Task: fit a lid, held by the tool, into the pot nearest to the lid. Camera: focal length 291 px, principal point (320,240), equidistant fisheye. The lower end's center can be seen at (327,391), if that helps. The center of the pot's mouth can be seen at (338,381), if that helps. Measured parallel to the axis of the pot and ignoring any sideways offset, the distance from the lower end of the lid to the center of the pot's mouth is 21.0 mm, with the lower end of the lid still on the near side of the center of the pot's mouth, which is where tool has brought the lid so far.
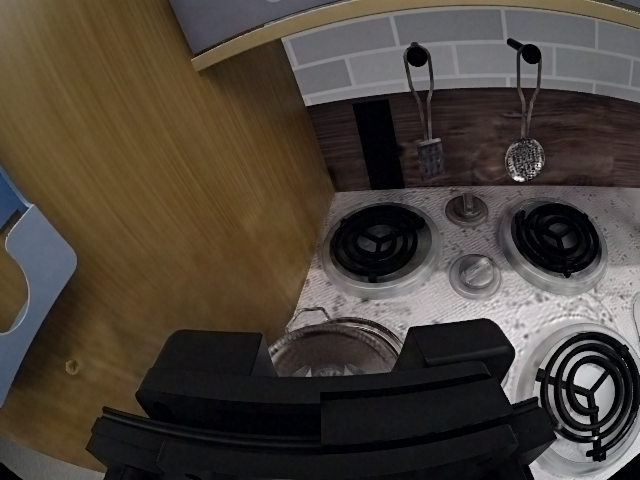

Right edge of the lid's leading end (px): (405,387)
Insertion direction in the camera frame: [0.29, 0.68, 0.67]
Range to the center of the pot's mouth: 20.3 cm
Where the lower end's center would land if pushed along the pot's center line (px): (336,399)
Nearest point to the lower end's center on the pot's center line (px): (330,371)
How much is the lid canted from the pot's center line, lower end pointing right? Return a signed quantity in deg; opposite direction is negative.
-17
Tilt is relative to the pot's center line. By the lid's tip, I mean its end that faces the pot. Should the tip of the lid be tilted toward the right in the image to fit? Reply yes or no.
yes
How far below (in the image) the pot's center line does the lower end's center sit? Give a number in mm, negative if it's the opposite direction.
13.3
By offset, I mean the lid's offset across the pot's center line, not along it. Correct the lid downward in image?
No
